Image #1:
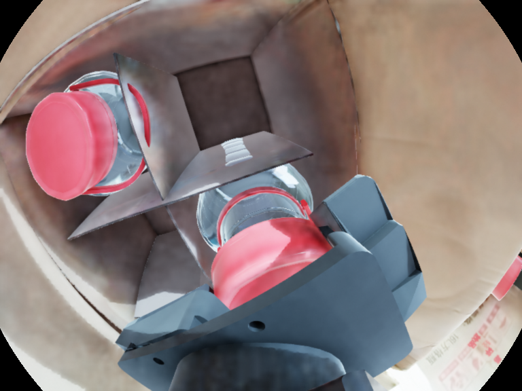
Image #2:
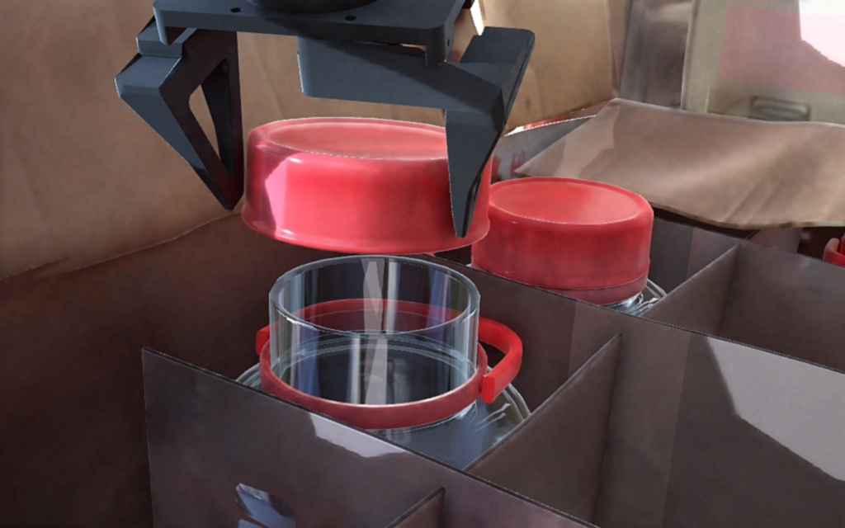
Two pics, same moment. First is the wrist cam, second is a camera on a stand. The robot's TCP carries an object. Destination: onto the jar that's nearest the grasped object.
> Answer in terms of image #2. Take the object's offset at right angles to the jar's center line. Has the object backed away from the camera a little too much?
No
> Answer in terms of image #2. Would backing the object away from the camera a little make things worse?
No
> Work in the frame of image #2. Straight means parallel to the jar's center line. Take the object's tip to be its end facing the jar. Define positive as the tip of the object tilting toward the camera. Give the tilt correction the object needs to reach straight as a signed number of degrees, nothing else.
-3.2
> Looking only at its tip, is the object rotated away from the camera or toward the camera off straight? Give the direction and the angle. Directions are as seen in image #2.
Toward the camera, 3.2°
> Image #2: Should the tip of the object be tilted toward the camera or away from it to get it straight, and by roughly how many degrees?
Away from the camera, 3.2°
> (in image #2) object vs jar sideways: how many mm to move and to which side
4.6 mm, right
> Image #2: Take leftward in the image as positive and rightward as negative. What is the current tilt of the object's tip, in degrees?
2.1°
